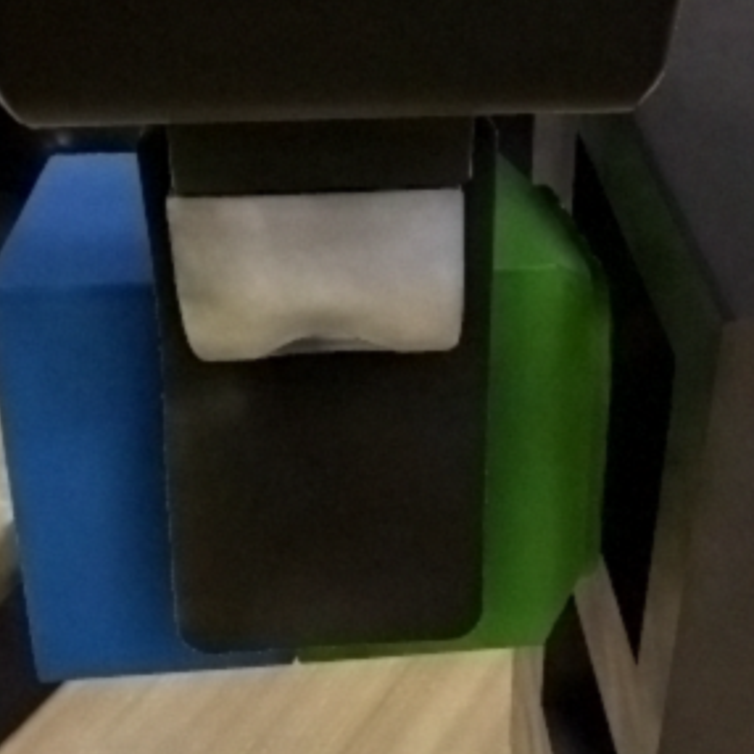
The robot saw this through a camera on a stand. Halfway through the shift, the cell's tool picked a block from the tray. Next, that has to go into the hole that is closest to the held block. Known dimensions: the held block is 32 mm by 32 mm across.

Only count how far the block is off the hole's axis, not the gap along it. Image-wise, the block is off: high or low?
High
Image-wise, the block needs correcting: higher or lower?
Lower
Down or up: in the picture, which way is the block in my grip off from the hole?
up
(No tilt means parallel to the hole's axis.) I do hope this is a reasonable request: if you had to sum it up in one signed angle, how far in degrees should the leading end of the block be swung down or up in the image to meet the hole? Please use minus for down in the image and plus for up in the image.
+2.2°
